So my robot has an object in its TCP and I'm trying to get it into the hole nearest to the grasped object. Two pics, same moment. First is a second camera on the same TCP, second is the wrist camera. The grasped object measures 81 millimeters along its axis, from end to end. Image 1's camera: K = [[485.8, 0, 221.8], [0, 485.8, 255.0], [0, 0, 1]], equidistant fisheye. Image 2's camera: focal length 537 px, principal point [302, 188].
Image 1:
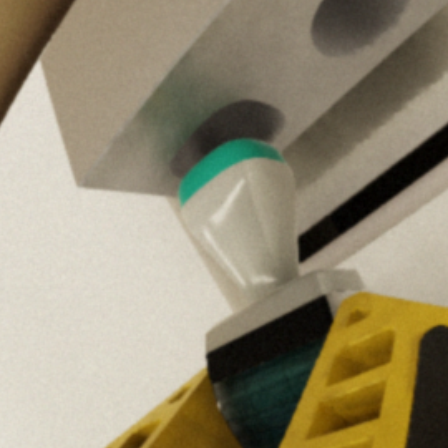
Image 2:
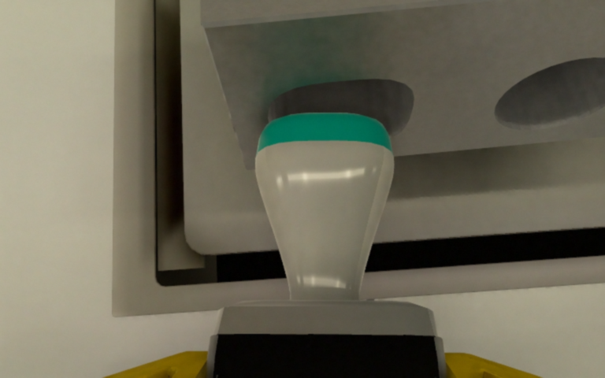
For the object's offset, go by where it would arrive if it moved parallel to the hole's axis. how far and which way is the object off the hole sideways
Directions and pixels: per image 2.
3.8 mm left

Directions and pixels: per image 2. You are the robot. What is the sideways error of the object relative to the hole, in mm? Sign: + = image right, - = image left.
-3.8 mm

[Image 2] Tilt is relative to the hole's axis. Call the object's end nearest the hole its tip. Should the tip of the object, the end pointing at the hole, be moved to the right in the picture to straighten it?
No
